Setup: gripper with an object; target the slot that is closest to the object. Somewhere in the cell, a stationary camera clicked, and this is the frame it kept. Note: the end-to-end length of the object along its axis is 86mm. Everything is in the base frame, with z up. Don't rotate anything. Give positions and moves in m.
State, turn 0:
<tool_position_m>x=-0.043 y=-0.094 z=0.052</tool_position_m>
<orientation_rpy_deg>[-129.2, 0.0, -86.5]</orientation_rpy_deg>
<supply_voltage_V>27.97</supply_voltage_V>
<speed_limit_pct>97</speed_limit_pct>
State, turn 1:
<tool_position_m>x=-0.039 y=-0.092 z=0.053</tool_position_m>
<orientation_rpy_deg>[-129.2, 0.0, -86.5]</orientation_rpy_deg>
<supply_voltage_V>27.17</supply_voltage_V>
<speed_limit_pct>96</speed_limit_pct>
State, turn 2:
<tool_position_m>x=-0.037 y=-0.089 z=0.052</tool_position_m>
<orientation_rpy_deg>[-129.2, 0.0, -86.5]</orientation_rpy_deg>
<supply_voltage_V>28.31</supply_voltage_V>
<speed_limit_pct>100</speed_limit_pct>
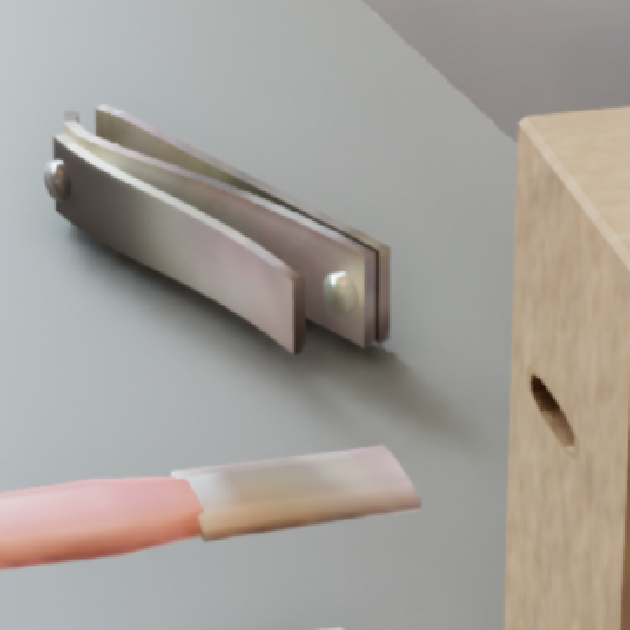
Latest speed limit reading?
100%

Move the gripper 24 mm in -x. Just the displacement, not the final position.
x=-0.024 y=0.000 z=0.000
